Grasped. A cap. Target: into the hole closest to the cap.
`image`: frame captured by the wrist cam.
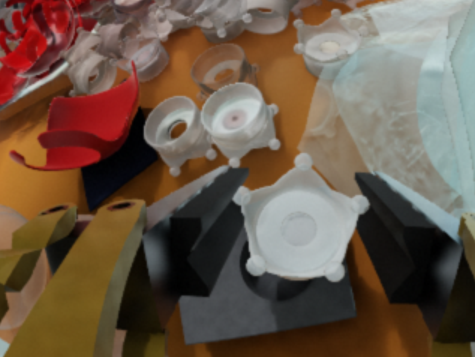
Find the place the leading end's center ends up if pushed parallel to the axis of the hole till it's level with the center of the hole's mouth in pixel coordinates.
[301, 243]
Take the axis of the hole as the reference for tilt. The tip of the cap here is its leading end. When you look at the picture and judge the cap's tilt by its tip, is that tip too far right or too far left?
The tip is too far left.
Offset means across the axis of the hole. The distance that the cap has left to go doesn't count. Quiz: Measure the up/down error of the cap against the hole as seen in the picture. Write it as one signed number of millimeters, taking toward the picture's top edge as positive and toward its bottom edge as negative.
+8.5 mm
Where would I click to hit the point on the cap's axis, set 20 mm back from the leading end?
[299, 224]
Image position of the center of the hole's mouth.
[277, 261]
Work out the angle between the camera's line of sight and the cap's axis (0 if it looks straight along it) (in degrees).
16 degrees
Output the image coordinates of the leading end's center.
[298, 238]
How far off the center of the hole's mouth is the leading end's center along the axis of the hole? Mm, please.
Hard to tell from this far: roughly 0 to 15 mm. A closer look would settle it.
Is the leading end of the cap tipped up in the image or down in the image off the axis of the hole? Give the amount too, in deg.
Down, 4 degrees
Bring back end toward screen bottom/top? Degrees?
Toward screen bottom, 4°
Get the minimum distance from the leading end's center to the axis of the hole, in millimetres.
14.8 mm
